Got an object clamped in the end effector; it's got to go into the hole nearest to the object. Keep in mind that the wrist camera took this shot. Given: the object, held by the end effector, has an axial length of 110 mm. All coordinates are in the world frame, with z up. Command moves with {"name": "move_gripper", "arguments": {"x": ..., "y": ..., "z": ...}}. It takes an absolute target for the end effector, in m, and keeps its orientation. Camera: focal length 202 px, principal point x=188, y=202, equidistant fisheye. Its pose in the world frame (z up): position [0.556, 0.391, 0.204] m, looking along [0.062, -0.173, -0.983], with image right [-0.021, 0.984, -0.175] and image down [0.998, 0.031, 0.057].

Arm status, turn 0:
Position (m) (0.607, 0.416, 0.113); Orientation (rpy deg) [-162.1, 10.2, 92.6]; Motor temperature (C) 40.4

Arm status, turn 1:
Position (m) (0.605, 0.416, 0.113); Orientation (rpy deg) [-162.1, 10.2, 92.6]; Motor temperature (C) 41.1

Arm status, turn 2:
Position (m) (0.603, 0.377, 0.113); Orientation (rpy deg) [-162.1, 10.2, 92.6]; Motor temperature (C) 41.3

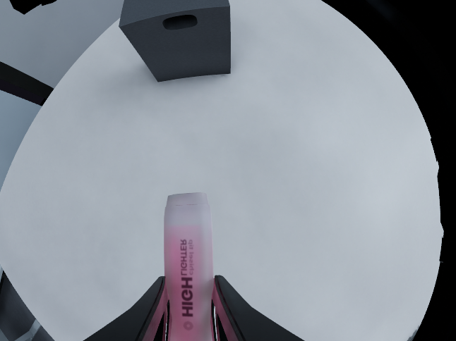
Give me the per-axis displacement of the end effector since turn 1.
(-0.002, -0.039, 0.000)

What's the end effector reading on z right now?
0.113

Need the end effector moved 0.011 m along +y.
{"name": "move_gripper", "arguments": {"x": 0.603, "y": 0.388, "z": 0.113}}
